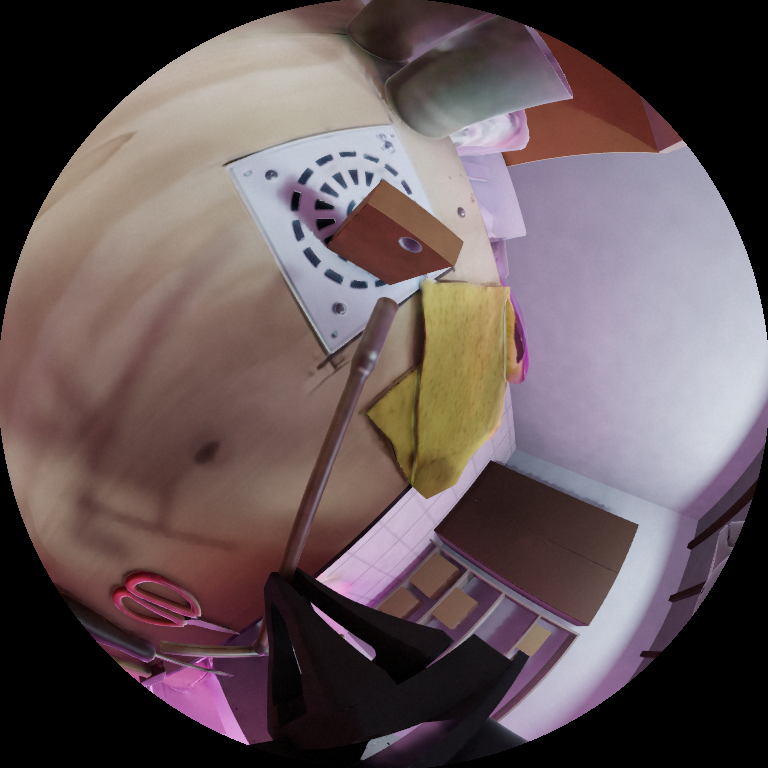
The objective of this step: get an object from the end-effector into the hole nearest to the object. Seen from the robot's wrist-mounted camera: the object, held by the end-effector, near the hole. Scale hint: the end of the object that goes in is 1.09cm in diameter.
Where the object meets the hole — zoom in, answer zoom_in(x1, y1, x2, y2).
zoom_in(330, 200, 510, 380)
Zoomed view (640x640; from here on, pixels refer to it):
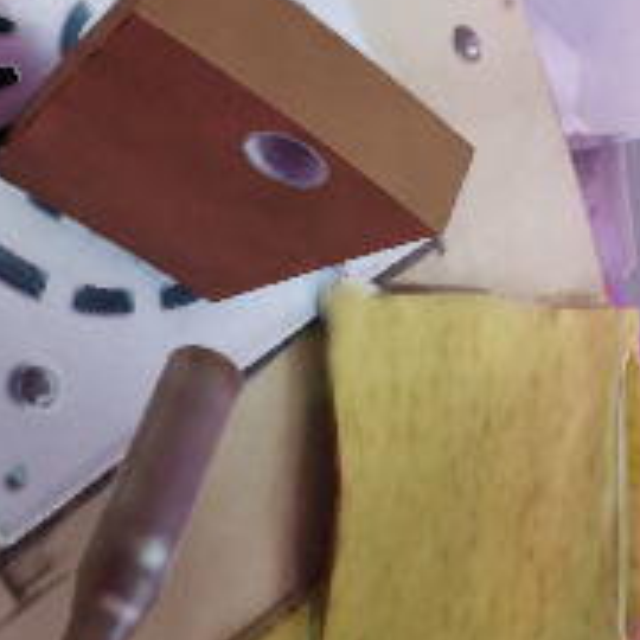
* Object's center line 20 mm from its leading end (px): (154, 492)
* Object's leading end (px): (208, 365)
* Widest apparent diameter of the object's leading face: 81 px
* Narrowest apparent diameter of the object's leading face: 37 px
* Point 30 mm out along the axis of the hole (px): (205, 328)
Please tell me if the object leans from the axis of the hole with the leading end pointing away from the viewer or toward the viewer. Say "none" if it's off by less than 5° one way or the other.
Away
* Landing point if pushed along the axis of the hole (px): (299, 167)
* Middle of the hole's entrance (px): (284, 159)
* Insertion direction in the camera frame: [0.39, -0.92, 0.03]
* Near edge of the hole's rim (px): (293, 140)
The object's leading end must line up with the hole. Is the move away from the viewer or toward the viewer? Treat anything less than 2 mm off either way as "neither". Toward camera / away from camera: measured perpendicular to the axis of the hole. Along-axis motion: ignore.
neither
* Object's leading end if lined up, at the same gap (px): (192, 357)
